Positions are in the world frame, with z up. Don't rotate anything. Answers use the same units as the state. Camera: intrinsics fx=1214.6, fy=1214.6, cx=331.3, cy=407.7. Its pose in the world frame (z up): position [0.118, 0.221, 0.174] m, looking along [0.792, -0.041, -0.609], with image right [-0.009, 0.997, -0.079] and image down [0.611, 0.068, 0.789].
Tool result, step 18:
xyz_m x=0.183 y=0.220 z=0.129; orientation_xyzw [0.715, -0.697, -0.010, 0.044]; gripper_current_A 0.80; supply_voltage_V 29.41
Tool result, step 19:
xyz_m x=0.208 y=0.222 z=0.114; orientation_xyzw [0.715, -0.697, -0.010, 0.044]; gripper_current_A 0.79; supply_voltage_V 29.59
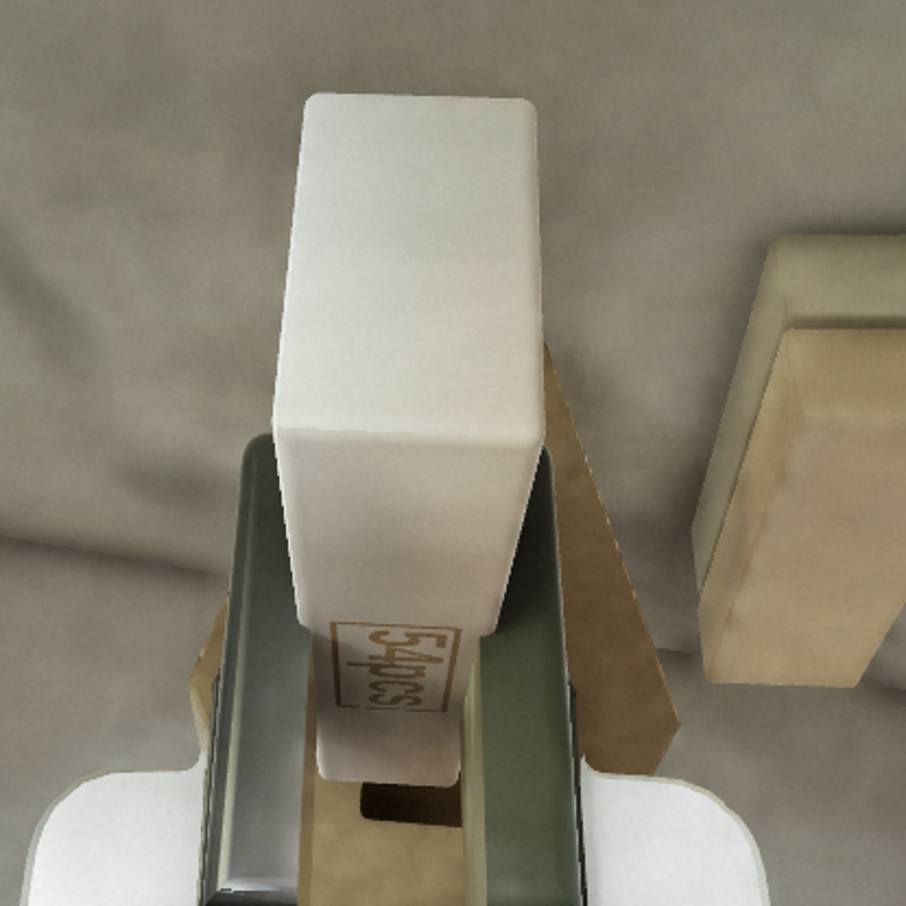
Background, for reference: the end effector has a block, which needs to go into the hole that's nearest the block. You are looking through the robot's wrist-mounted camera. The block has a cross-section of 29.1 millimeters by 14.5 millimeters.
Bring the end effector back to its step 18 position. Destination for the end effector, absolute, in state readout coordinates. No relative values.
x=0.183 y=0.220 z=0.129

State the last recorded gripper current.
0.79 A
